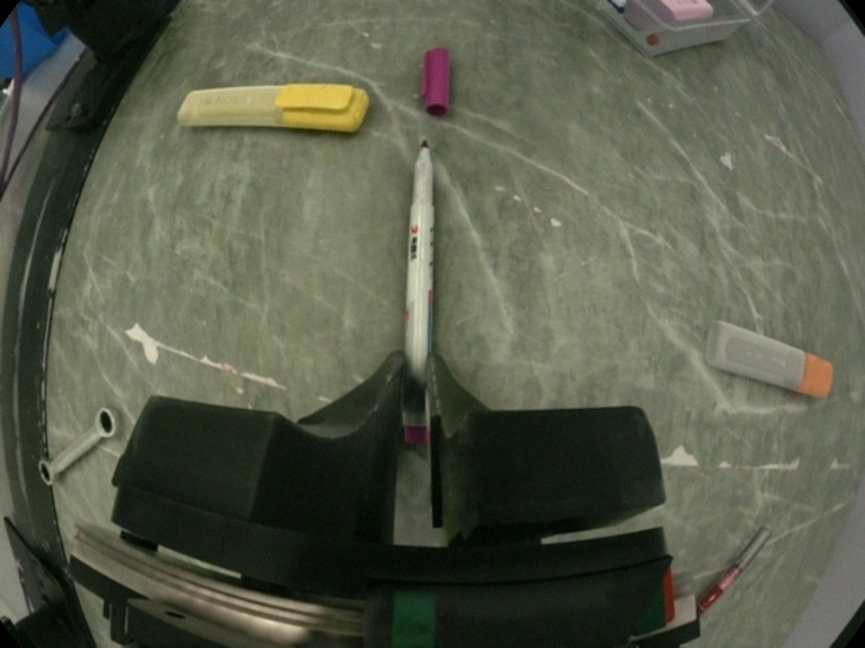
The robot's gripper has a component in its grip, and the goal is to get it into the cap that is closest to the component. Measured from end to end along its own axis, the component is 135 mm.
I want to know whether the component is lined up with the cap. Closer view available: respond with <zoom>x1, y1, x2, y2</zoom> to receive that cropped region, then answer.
<zoom>360, 80, 480, 200</zoom>
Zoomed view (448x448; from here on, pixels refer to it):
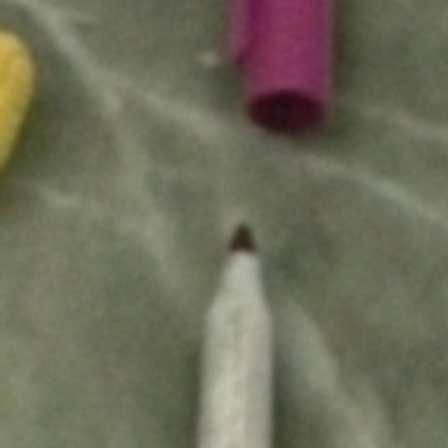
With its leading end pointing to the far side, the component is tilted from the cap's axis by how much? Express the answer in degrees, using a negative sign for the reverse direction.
1
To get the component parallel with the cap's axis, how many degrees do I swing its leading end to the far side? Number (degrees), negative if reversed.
-1
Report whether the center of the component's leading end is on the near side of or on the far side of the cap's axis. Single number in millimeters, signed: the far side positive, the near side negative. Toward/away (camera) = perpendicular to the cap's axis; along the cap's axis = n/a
1.5
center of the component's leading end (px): (243, 223)
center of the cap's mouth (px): (286, 112)
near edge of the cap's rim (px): (287, 91)
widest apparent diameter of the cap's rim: 72 px
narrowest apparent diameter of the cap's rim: 40 px
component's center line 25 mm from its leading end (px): (236, 397)
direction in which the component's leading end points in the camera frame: [0.03, -1.00, 0.06]
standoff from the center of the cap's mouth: 17.2 mm
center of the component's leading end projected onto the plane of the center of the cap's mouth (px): (247, 117)
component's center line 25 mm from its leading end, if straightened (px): (235, 398)
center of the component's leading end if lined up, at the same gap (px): (283, 219)
